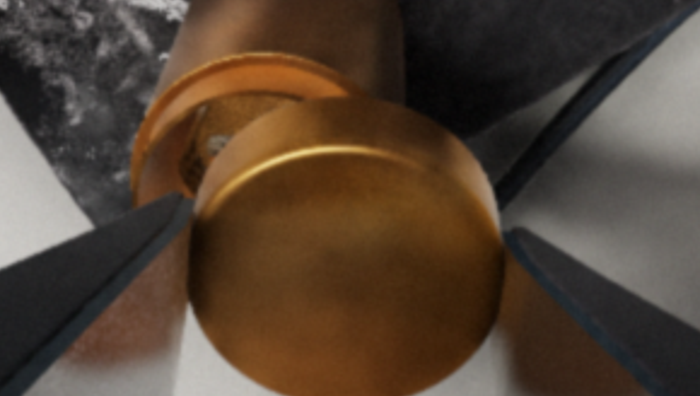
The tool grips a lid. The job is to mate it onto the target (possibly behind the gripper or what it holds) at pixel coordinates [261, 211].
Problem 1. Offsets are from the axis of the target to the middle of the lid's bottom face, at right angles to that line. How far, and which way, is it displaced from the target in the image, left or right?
10 mm right
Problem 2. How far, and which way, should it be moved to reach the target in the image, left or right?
10 mm left
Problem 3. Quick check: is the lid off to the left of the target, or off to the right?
It's off to the right.
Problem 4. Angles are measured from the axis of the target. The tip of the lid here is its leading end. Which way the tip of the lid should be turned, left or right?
It should be turned to the right.
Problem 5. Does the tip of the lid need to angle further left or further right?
Further right
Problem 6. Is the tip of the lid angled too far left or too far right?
Too far left
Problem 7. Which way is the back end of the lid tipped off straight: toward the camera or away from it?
The back end is tipped away from the camera.
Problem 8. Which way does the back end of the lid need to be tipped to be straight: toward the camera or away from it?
The back end needs to be tipped toward the camera.
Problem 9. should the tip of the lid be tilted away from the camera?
yes
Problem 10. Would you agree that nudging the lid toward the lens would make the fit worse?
Yes
